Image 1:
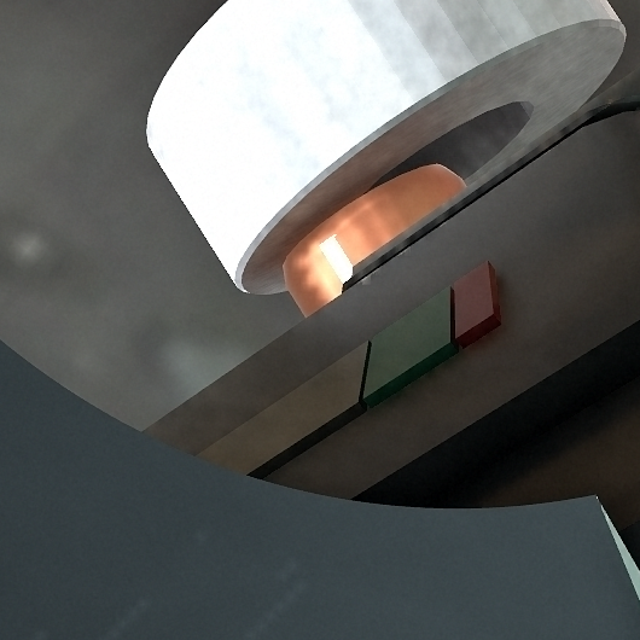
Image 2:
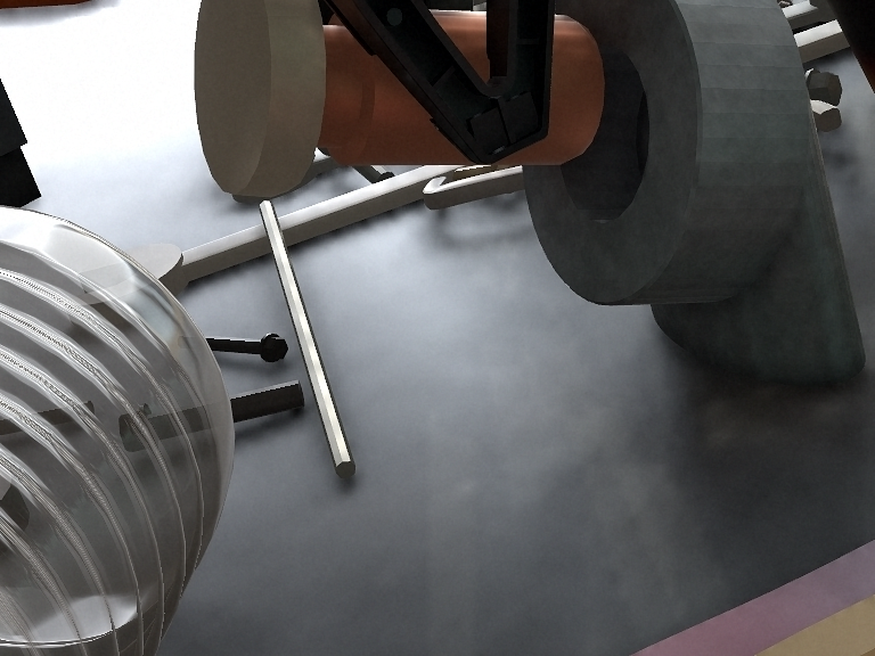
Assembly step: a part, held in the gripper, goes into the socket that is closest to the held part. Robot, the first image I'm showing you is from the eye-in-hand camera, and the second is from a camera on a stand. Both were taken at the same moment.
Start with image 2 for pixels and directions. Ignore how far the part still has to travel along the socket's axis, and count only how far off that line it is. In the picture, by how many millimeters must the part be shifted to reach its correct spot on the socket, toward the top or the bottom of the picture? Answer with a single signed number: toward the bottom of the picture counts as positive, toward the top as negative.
+7.2 mm
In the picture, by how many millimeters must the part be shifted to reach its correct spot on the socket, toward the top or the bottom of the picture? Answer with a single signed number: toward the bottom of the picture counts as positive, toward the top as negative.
+7.2 mm
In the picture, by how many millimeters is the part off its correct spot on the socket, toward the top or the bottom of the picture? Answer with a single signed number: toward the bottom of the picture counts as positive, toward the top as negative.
-7.2 mm
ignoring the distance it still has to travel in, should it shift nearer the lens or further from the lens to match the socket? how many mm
nearer the lens, 9.4 mm
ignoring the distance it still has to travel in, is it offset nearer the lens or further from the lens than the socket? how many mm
further from the lens, 9.4 mm
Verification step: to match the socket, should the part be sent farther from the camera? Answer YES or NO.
NO
